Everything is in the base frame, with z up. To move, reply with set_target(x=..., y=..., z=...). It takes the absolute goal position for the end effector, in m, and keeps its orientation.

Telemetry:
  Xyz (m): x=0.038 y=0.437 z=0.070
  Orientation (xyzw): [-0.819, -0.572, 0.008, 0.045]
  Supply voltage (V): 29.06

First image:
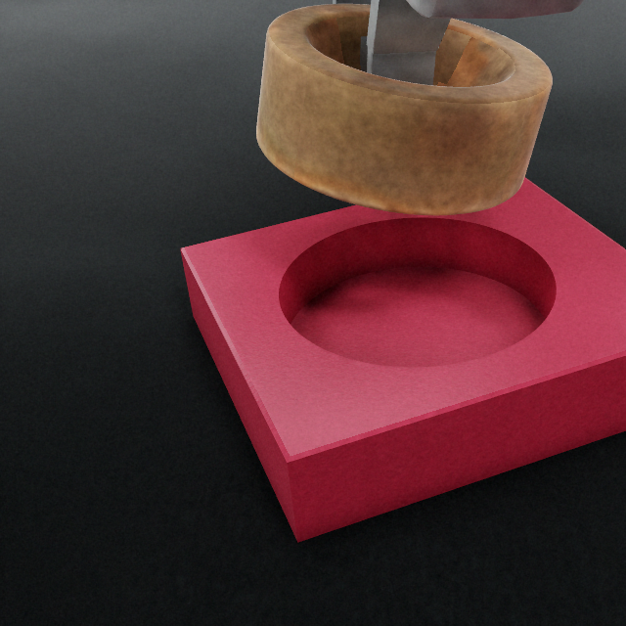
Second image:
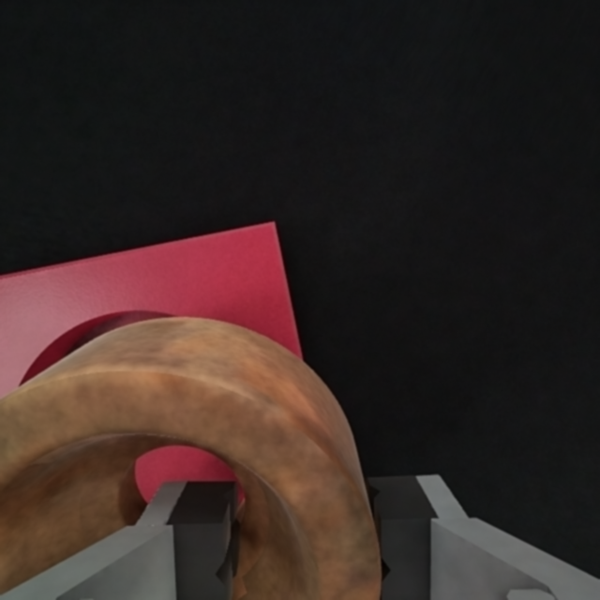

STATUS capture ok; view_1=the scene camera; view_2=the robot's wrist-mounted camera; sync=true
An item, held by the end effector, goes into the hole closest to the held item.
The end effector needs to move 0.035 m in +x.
set_target(x=0.073, y=0.437, z=0.070)
